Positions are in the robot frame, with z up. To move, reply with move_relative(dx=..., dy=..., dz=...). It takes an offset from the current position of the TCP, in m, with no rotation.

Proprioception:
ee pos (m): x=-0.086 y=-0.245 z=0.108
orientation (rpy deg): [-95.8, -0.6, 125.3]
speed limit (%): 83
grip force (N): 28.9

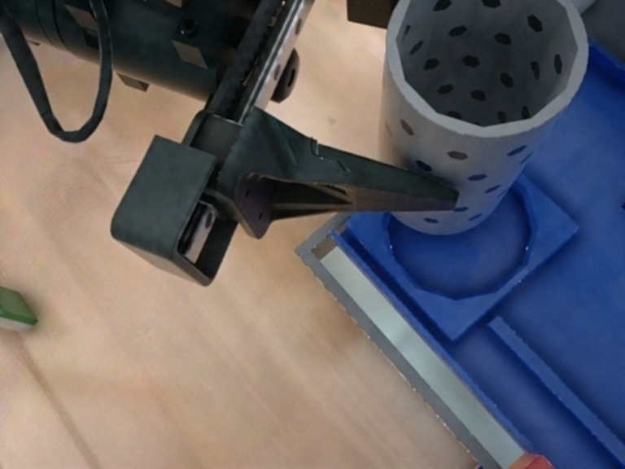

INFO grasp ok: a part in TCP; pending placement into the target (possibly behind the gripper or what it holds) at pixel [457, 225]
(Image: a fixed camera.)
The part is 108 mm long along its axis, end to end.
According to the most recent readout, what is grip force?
28.9 N
